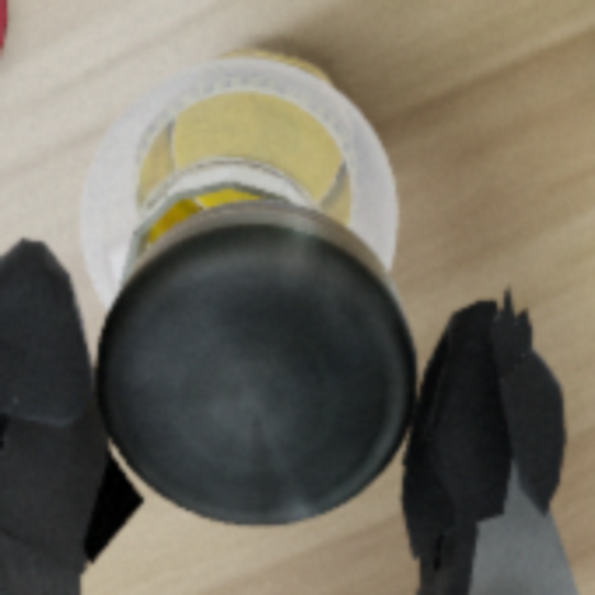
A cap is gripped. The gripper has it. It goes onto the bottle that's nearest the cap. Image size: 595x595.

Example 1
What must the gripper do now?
Shift the cap 0.59 cm to the left and 0.15 cm toward the viewer. Then push it straight on.
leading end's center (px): (260, 341)
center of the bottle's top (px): (227, 288)
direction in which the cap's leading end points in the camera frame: [0.01, -0.26, 0.97]
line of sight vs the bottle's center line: 17°
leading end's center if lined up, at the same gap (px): (220, 325)
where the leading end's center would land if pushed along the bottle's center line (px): (262, 301)
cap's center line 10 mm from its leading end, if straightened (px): (258, 367)
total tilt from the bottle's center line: 1°
